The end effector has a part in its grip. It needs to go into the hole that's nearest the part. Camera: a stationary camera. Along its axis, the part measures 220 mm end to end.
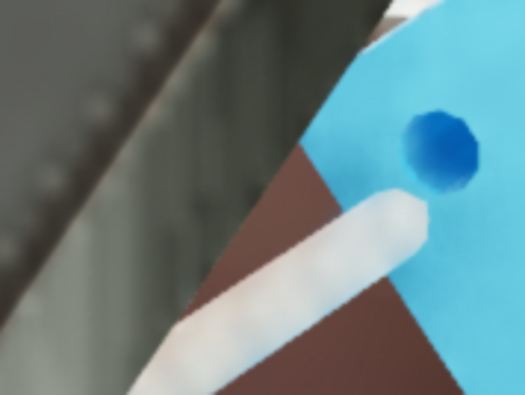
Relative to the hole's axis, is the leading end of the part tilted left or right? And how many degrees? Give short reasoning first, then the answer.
Leading end at [427, 202]
30 mm back along its center line: [261, 313]
If it were straight, that would be at [265, 323]
The difference has a component of 4.0 px left
At about 14.87 px/mm, that's 4.0 / 14.87 = 0.3 mm
Its back end leans asin(0.3 / 30) = 1° that way, so its leading end points right
Final answer: Right, 1 deg
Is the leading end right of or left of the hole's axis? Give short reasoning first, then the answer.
Leading end at [427, 202], hole at [438, 152]
Gap along the axis ≈ 0.1 mm
Pushed straight in, it lands at [427, 201]
Its miss has a component of 10.8 px left
Scale that way ≈ 14.13 px/mm
Offset = 10.8 / 14.13 = 0.8 mm
Final answer: Left
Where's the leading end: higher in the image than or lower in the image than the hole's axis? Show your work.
Leading end at [427, 202], hole at [438, 152]
Gap along the axis ≈ 0.1 mm
Pushed straight in, it lands at [427, 201]
Its miss has a component of 50.1 px down in the image
Scale that way ≈ 14.37 px/mm
Offset = 50.1 / 14.37 = 3.5 mm
Final answer: Lower
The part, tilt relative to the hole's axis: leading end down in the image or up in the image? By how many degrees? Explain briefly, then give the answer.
Leading end at [427, 202]
30 mm back along its center line: [261, 313]
If it were straight, that would be at [265, 323]
The difference has a component of 9.8 px up in the image
At about 15.17 px/mm, that's 9.8 / 15.17 = 0.6 mm
Its back end leans asin(0.6 / 30) = 1° that way, so its leading end points down in the image
Final answer: Down, 1 deg
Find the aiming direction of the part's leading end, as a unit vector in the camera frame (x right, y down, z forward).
[0.36, -0.23, 0.90]
